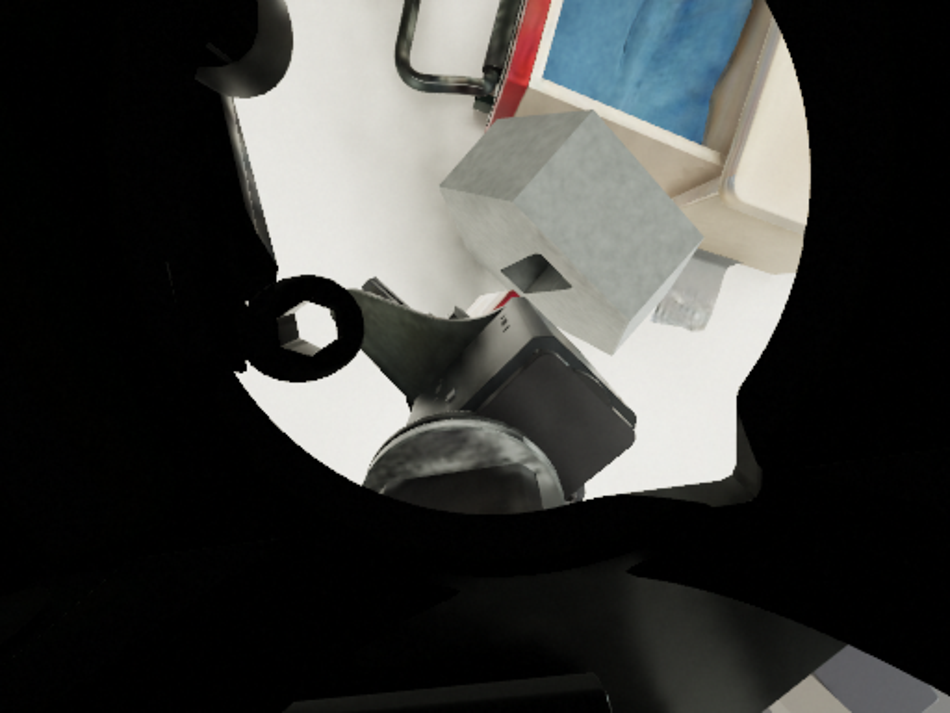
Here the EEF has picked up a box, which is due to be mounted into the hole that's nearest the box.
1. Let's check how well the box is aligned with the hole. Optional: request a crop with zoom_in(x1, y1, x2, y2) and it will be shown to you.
zoom_in(440, 170, 630, 360)
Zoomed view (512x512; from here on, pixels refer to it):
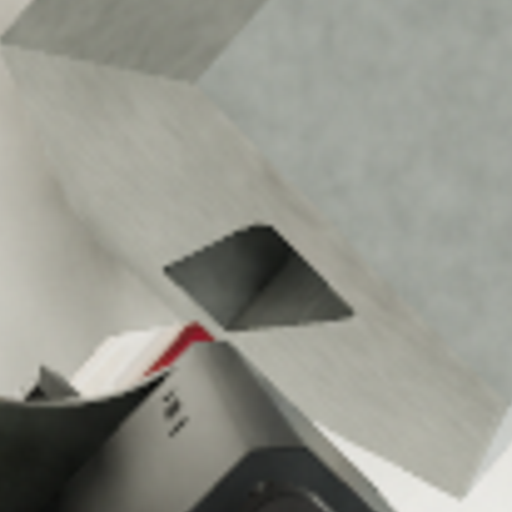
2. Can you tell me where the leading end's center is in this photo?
(177, 356)
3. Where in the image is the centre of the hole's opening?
(241, 288)
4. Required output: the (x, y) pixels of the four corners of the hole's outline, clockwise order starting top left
(159, 269), (263, 218), (362, 317), (228, 335)
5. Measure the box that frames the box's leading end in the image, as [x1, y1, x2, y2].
[112, 316, 271, 389]
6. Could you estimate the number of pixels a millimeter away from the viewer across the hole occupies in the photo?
1.3
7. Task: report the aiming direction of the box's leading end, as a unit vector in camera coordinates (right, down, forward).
[0.67, -0.75, 0.01]
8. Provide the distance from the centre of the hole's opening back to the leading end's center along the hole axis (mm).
19.3 mm
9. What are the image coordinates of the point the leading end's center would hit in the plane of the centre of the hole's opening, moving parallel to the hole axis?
(242, 281)
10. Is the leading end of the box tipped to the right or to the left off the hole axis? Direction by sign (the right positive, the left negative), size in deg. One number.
0
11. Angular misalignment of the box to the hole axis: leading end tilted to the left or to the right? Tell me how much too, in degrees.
0 deg
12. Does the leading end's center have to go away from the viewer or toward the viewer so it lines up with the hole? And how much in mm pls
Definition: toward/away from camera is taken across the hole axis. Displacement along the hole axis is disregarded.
Hard to tell from this view: probably between 3.0 mm toward and 13.0 mm away. A closer look or another angle would help.
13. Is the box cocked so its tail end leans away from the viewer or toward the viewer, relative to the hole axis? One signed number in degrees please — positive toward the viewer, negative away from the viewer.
1
